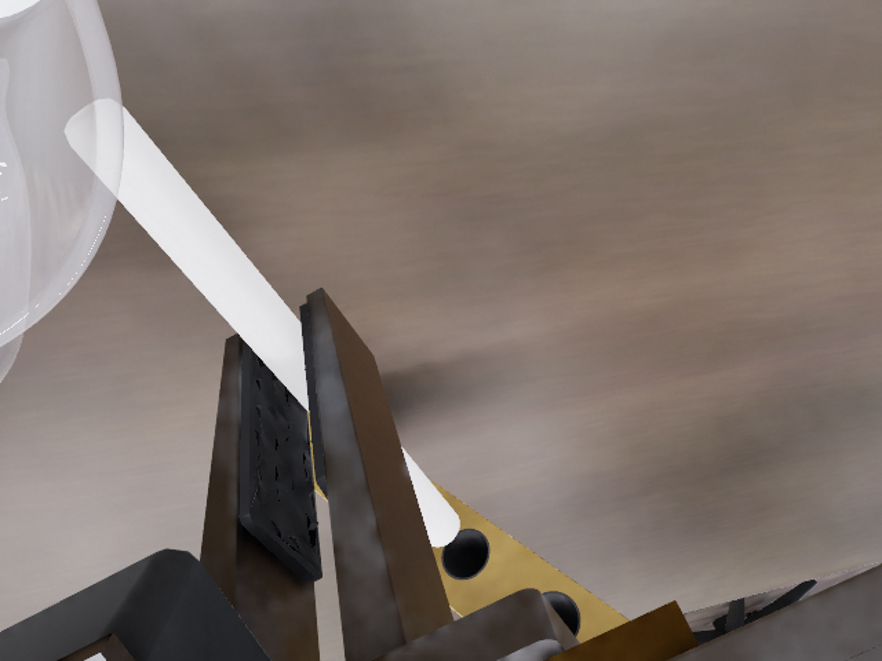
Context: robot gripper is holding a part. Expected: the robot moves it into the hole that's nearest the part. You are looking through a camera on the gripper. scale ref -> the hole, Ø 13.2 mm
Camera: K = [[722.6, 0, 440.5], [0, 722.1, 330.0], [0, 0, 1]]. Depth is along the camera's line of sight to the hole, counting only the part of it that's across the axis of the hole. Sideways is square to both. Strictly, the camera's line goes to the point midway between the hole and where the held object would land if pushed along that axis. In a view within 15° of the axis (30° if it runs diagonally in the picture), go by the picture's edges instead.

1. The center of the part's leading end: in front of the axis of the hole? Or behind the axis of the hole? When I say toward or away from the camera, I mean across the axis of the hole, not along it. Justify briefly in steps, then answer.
Leading end at [442, 529], hole at [465, 553]
Gap along the axis ≈ 5.9 mm
Pushed straight in, it lands at [451, 537]
Its miss has a component of 21.5 px away from the viewer
Scale that way ≈ 3.12 px/mm
Offset = 21.5 / 3.12 = 6.9 mm
So: behind
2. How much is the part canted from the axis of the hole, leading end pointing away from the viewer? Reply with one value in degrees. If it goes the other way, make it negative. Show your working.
Leading end at [442, 529]
50 mm back along its center line: [350, 421]
If it were straight, that would be at [351, 444]
The difference has a component of 17.8 px away from the viewer
At about 3.12 px/mm, that's 17.8 / 3.12 = 5.7 mm
Its tail end leans asin(5.7 / 50) = 7° that way, so its leading end points toward the viewer
So: -7
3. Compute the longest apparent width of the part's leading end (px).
42 px
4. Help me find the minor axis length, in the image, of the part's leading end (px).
32 px
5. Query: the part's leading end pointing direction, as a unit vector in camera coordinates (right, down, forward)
[0.43, 0.67, 0.60]
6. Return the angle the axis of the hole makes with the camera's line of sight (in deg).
31°
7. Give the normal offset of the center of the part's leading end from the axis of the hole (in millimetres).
6.9 mm
